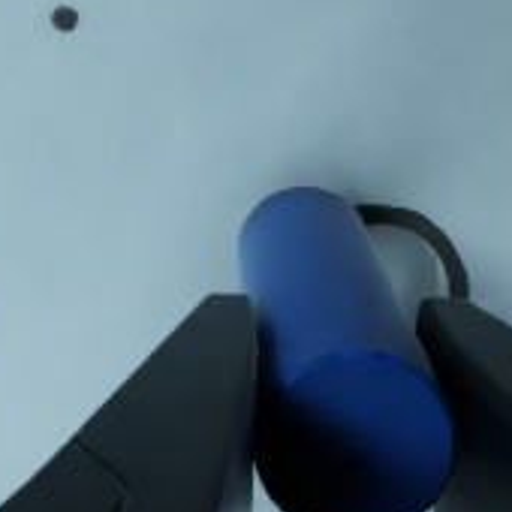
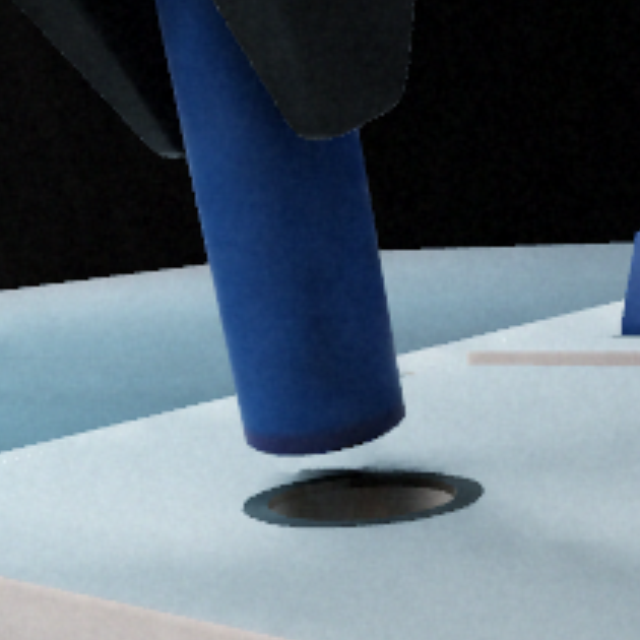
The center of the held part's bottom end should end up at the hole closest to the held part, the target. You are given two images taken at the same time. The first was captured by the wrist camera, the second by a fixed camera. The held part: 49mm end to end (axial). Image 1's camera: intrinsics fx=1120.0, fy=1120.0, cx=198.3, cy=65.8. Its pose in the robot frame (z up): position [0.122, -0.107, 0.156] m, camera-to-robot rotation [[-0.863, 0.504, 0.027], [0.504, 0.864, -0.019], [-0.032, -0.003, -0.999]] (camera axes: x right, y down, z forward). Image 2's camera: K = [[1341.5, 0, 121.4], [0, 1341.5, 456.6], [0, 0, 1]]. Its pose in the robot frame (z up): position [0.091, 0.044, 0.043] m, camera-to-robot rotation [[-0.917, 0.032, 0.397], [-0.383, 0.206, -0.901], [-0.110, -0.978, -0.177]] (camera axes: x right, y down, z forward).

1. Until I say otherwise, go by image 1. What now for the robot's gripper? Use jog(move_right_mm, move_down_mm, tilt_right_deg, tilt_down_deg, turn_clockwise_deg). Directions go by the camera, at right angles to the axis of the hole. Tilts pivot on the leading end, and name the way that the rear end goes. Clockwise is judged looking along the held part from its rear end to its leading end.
jog(10.0, 6.1, -2, -9, 0)
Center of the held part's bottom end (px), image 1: [303, 249]
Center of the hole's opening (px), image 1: [380, 292]
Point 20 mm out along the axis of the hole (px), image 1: [405, 329]
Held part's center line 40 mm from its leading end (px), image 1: [343, 395]
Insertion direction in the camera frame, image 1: [0.03, 0.00, 1.00]
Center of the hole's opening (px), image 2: [361, 497]
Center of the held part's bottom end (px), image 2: [325, 429]
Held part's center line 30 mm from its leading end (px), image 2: [269, 127]
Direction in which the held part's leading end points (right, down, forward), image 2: [0.22, 0.93, 0.29]
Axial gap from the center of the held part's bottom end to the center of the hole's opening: 4.6 mm
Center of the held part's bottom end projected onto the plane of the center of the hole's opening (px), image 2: [329, 474]
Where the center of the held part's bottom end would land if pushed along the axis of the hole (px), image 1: [300, 243]
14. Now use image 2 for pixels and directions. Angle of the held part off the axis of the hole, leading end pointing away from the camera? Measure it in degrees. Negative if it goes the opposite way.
+7
